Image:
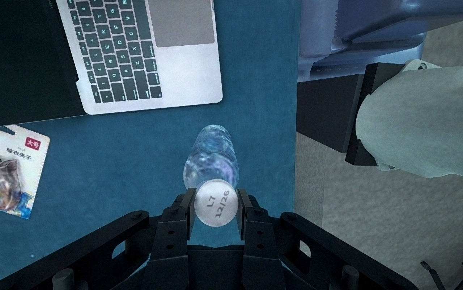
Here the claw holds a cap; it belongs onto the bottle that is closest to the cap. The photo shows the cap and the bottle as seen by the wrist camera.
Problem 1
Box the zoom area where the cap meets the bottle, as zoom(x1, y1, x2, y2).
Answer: zoom(170, 150, 270, 250)
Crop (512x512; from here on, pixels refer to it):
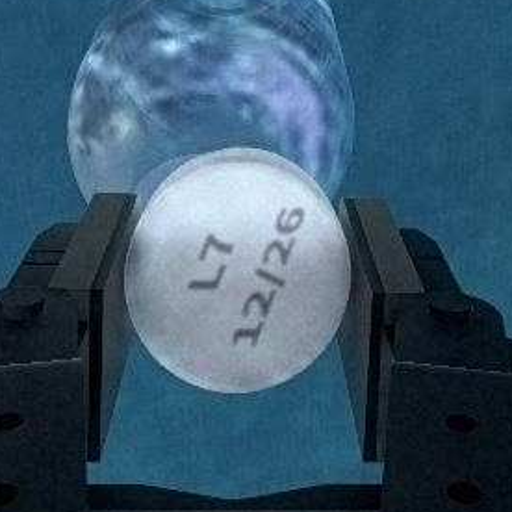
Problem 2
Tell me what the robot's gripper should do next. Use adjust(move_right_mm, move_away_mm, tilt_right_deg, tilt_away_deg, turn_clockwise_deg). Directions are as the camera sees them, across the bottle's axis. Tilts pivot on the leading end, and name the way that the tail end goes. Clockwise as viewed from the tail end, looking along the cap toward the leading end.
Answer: adjust(-5.6, 0.3, 0, 22, 0)
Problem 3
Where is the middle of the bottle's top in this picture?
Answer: (204, 225)
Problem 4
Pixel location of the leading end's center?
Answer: (238, 251)
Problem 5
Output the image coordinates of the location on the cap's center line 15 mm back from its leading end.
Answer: (239, 270)
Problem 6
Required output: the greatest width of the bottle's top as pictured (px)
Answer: 161 px
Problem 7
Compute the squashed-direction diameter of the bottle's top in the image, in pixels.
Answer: 140 px
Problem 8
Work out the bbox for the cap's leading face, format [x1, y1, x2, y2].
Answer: [134, 147, 341, 357]
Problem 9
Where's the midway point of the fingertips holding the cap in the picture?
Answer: (238, 271)
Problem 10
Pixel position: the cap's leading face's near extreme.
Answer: (242, 147)
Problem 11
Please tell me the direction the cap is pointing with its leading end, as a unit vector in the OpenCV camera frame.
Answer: [-0.09, 0.11, 0.99]
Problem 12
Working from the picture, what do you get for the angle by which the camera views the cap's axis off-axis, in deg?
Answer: 10°
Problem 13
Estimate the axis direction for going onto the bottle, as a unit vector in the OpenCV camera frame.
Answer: [-0.08, -0.26, 0.96]
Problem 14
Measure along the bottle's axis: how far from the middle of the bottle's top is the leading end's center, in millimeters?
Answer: 8.1 mm
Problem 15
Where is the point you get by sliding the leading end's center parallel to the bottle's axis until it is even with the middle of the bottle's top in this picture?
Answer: (239, 224)
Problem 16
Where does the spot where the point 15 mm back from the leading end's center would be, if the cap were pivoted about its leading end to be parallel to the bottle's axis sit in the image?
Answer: (238, 309)
